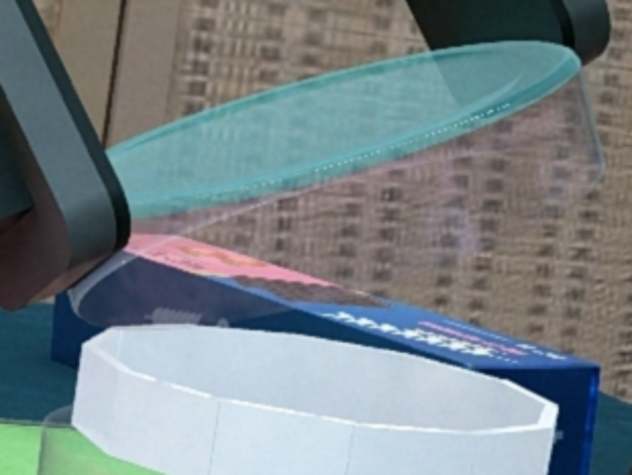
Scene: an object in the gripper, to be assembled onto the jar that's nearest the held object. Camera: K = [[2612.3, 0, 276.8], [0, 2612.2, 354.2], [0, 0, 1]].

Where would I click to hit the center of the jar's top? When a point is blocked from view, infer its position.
[323, 374]

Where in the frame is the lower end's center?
[337, 235]

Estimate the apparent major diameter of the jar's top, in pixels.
477 px

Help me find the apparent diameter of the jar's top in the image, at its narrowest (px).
77 px

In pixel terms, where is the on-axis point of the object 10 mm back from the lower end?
[311, 139]

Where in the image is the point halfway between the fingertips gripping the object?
[303, 142]

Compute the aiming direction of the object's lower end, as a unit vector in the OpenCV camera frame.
[0.26, 0.93, 0.24]

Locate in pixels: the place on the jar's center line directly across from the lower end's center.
[344, 236]

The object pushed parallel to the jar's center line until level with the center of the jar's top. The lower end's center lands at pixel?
[316, 373]

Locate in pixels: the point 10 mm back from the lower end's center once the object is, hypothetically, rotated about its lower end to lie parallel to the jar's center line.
[353, 135]

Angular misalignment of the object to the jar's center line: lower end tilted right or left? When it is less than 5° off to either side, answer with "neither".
right

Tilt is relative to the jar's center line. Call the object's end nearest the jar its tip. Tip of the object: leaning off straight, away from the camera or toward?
Away

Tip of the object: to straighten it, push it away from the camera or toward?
Toward

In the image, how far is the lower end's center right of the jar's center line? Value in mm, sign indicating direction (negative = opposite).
-1

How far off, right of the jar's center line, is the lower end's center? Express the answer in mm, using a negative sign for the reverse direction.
-1
